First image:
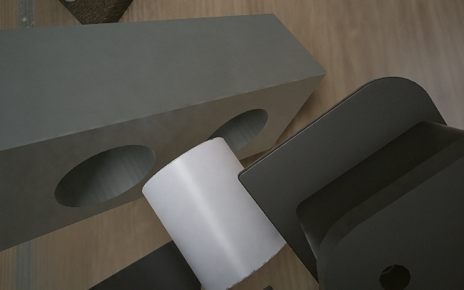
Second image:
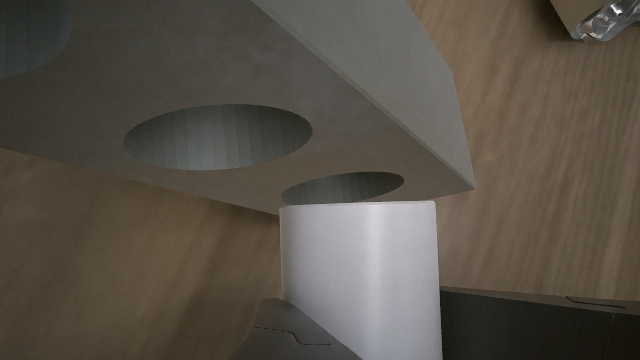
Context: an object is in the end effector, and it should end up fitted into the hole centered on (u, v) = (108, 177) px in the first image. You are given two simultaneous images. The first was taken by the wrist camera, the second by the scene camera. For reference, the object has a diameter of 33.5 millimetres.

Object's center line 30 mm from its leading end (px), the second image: [361, 343]
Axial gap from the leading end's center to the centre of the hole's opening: 15.2 mm
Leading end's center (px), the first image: [183, 164]
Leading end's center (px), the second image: [356, 203]
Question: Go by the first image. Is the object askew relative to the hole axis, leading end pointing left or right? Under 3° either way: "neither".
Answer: Left
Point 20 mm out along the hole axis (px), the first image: [131, 221]
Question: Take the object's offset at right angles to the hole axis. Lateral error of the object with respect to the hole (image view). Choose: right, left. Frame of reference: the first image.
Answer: Right
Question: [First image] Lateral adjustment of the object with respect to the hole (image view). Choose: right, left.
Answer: Left
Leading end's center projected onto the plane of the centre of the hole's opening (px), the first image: [163, 132]
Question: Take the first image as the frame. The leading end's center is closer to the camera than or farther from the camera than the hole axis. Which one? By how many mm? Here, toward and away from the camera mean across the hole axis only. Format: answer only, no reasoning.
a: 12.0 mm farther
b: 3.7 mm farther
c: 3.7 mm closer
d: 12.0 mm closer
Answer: d
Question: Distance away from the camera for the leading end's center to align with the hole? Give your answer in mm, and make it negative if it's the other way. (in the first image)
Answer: 12.0
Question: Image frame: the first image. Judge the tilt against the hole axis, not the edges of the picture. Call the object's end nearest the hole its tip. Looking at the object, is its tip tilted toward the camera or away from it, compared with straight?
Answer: toward
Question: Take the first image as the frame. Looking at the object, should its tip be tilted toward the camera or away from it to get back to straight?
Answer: away
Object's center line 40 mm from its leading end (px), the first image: [248, 261]
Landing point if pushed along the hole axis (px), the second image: [346, 138]
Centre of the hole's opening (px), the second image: [220, 142]
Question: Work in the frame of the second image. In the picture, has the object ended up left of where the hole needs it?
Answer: No
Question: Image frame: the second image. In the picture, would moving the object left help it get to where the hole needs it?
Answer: Yes
